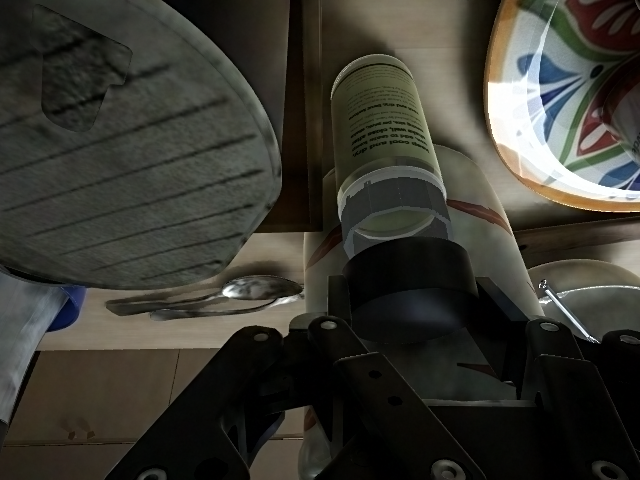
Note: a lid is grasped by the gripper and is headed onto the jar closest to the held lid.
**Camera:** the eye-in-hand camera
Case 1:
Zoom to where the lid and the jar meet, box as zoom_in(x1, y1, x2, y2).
zoom_in(280, 130, 480, 330)
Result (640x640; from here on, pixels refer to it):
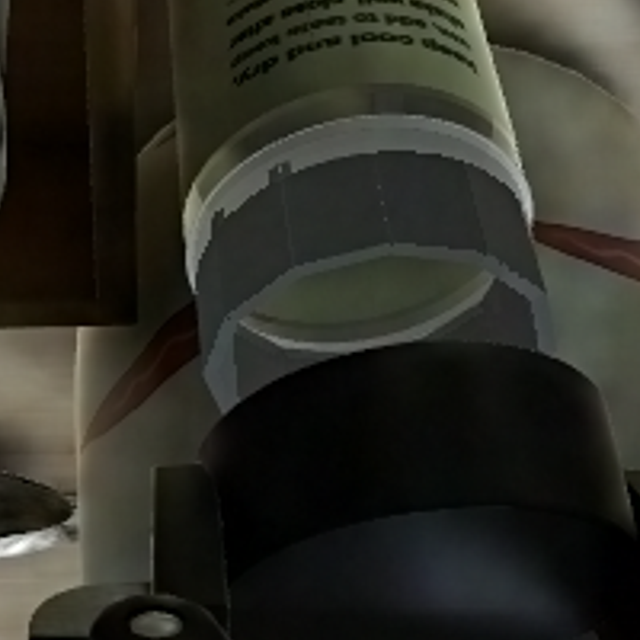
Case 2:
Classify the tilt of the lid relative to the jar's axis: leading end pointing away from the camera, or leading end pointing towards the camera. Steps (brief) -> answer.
If it were straight, the lid would be seen about 56° from end-on
It's seen about 61° from end-on
Its back end leans 61 - 56 = 5° away from the camera, so its leading end points towards the camera
=> Towards
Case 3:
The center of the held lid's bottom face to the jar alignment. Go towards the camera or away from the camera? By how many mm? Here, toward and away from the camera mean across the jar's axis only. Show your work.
Leading end at [397, 455], jar at [380, 364]
Gap along the axis ≈ 12.2 mm
Pushed straight on, it lands at [383, 376]
Its miss has a component of 12.1 px away from the camera
Scale that way ≈ 4.78 px/mm
Offset = 12.1 / 4.78 = 2.5 mm
=> Towards, 2.5 mm
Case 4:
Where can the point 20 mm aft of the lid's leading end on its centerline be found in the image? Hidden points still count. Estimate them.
[423, 608]
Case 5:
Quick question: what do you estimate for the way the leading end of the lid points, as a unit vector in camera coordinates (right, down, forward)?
[-0.03, -0.82, 0.57]
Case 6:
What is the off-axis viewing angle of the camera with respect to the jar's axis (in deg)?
53 degrees
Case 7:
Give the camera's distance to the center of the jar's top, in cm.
17.5 cm
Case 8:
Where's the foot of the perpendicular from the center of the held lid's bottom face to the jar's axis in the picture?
[394, 444]
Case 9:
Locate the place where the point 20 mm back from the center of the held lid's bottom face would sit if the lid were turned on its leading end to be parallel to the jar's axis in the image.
[423, 602]
